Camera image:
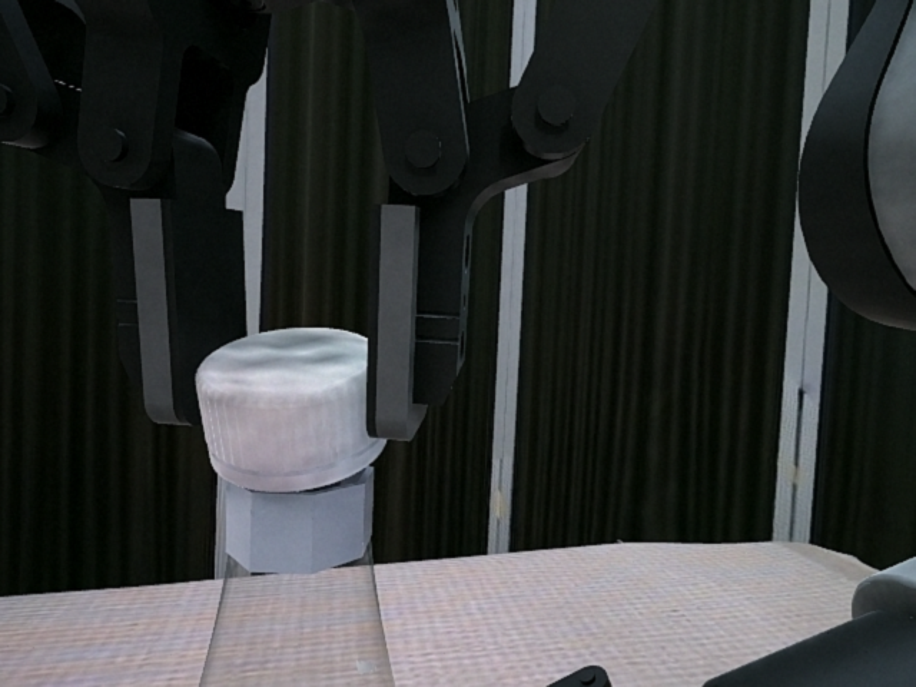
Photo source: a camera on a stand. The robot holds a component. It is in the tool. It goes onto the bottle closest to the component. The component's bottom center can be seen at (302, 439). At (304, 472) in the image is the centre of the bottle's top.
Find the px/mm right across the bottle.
5.6
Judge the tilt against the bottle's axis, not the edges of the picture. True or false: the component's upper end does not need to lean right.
false
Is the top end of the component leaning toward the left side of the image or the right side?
Left side
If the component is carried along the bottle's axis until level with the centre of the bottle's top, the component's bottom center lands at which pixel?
(301, 472)
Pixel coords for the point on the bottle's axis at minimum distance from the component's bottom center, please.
(305, 439)
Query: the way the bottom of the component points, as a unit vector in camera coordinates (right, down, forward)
[-0.02, 0.93, 0.37]
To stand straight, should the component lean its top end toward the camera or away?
away
